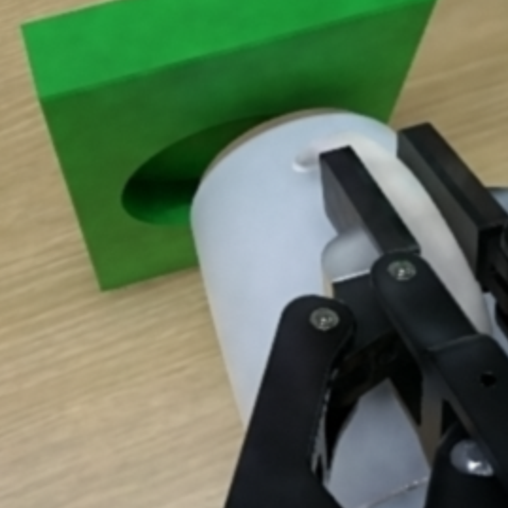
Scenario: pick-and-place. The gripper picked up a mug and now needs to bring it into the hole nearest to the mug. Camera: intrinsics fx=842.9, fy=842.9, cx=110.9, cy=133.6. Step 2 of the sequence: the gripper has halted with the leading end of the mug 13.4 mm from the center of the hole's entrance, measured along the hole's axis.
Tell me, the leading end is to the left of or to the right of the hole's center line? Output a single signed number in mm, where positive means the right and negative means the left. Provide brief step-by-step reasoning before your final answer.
Leading end at (289, 176), hole at (225, 174)
Gap along the axis ≈ 13.4 mm
Pushed straight in, it lands at (276, 145)
Its miss has a component of 58.0 px to the right
Scale that way ≈ 2.67 px/mm
Offset = 58.0 / 2.67 = 21.7 mm
So: 21.7
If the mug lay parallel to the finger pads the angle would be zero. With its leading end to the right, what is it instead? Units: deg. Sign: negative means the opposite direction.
0
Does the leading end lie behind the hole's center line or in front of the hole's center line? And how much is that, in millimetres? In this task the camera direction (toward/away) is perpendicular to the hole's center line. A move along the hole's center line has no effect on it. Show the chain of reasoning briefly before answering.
Leading end at (289, 176), hole at (225, 174)
Gap along the axis ≈ 13.4 mm
Pushed straight in, it lands at (276, 145)
Its miss has a component of 10.0 px toward the viewer
Scale that way ≈ 1.1 px/mm
Offset = 10.0 / 1.1 = 9.1 mm
So: in front, 9.1 mm
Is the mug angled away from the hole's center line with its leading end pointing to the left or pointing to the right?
left
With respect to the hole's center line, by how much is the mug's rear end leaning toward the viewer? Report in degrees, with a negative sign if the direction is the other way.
12
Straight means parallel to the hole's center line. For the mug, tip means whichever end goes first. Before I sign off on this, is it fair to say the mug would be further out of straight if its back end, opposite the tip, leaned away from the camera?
No
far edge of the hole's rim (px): (242, 211)
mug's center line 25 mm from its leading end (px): (314, 230)
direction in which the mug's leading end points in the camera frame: [-0.22, -0.72, 0.66]
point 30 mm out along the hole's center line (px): (251, 244)
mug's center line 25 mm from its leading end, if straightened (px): (313, 237)
